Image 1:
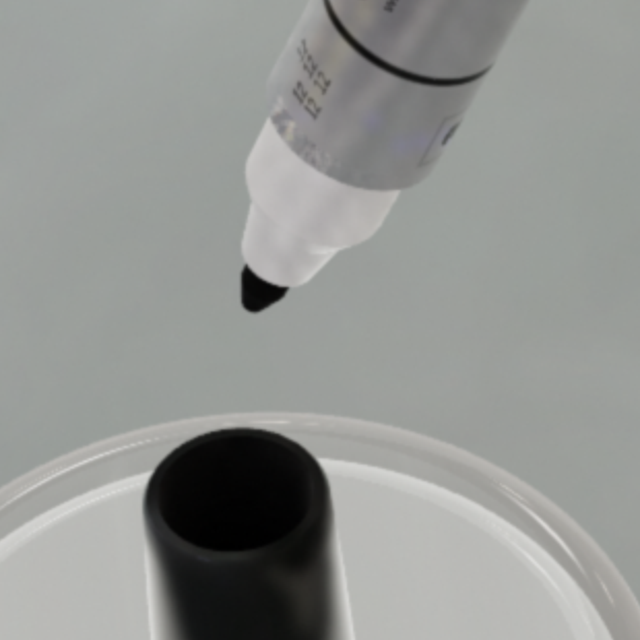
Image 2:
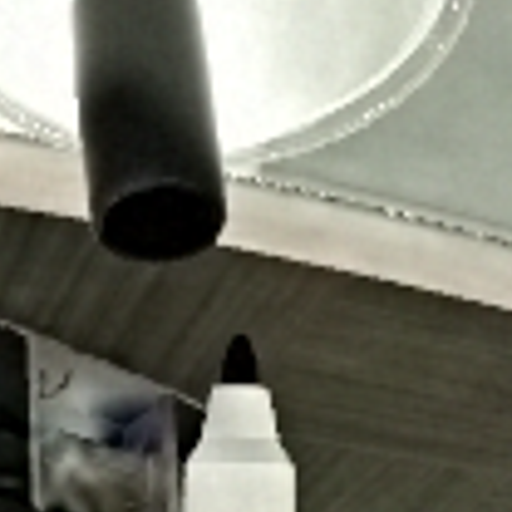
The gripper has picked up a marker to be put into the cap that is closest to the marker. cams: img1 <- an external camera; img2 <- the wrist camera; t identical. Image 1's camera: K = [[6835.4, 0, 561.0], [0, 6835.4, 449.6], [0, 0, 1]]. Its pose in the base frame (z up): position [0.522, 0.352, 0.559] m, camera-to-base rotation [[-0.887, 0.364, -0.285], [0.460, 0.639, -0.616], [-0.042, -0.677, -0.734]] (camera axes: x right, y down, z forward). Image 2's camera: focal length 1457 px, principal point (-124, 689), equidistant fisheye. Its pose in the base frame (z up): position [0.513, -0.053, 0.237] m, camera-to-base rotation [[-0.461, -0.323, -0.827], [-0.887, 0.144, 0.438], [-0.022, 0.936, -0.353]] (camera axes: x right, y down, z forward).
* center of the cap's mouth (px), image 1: (235, 493)
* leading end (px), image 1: (250, 307)
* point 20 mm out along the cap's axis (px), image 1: (217, 332)
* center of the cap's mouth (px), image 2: (159, 224)
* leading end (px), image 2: (240, 334)
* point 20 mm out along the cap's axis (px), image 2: (173, 365)
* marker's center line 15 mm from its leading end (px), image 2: (239, 464)
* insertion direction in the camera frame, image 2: [0.02, -0.94, 0.35]
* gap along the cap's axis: 13.9 mm
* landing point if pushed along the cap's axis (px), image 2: (227, 239)
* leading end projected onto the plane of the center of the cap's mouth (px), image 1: (262, 418)
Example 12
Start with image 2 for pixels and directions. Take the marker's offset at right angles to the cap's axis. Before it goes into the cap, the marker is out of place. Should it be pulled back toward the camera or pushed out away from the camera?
Pulled back
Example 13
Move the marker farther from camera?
No
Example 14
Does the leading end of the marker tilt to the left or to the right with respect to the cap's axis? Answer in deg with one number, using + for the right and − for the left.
6
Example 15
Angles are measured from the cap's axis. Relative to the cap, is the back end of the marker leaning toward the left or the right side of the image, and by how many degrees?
Toward the left side, 6 degrees
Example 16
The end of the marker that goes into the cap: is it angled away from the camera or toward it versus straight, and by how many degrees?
Toward the camera, 24°
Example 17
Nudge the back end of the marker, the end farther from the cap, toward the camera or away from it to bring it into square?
Toward the camera
